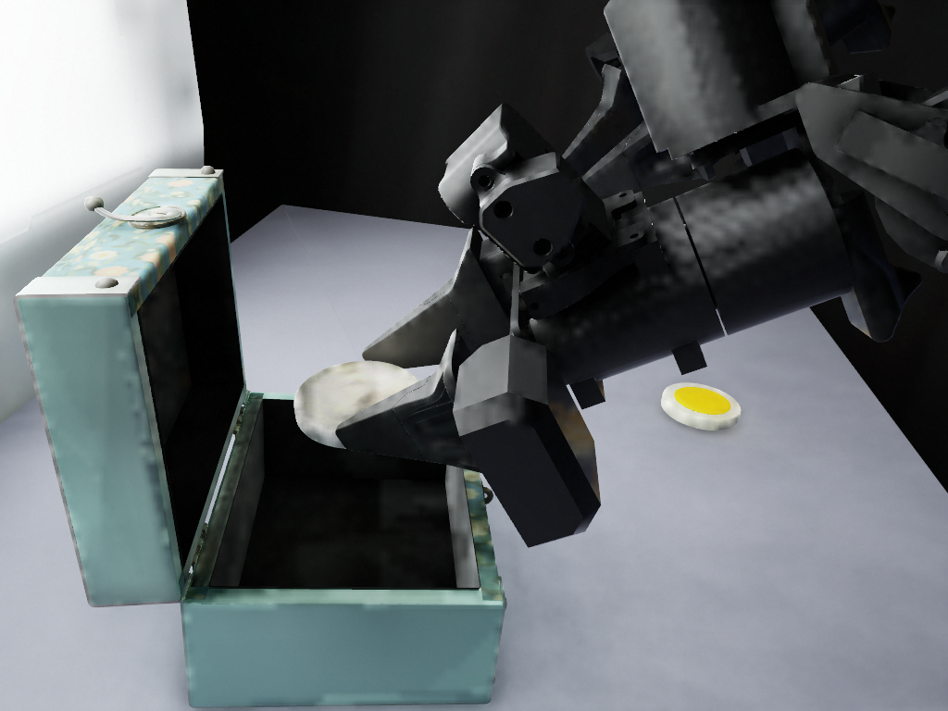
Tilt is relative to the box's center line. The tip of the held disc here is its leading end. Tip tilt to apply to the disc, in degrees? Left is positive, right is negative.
+6°

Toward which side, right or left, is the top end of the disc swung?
left

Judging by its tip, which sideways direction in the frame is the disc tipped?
Right

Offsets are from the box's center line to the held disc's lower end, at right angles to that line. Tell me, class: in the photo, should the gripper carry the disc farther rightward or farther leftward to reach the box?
It should carry it farther leftward.

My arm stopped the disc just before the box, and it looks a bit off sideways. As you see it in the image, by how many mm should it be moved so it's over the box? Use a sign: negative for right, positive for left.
+1 mm

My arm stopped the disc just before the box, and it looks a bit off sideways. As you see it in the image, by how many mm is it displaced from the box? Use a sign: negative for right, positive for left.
-1 mm

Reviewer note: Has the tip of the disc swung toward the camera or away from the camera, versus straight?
The tip has swung 5° away from the camera.

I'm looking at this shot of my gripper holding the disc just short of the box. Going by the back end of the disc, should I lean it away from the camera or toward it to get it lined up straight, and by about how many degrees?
Away from the camera, 5°

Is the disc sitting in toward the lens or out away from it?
out

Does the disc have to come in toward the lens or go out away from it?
in
